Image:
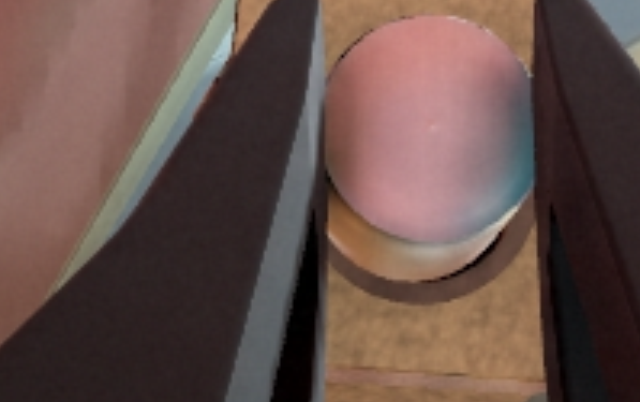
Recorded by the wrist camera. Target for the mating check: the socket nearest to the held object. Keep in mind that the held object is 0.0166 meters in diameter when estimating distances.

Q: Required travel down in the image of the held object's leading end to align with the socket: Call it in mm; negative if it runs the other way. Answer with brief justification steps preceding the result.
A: Leading end at (411, 178), socket at (420, 178)
Gap along the axis ≈ 17.8 mm
Pushed straight in, it lands at (404, 207)
Its miss has a component of 28.8 px down in the image
Scale that way ≈ 10.96 px/mm
Offset = 28.8 / 10.96 = 2.6 mm
So: -2.6

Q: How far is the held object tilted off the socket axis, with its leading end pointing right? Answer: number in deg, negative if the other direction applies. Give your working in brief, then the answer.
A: Leading end at (411, 178)
20 mm back along its center line: (430, 131)
If it were straight, that would be at (422, 137)
The difference has a component of 7.8 px right
At about 13.8 px/mm, that's 7.8 / 13.8 = 0.6 mm
Its tail end leans asin(0.6 / 20) = 2° that way, so its leading end points left
So: -2

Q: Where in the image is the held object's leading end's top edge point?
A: (412, 79)

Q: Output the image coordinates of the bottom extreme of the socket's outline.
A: (419, 283)

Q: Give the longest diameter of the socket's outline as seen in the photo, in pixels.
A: 205 px

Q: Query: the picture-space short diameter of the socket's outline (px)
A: 200 px

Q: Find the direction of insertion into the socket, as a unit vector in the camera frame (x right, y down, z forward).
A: [-0.06, 0.36, 0.93]

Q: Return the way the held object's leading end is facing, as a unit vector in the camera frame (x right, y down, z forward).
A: [-0.08, 0.38, 0.92]

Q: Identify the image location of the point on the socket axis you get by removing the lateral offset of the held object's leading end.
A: (429, 146)

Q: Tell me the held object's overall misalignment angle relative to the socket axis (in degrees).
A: 2°
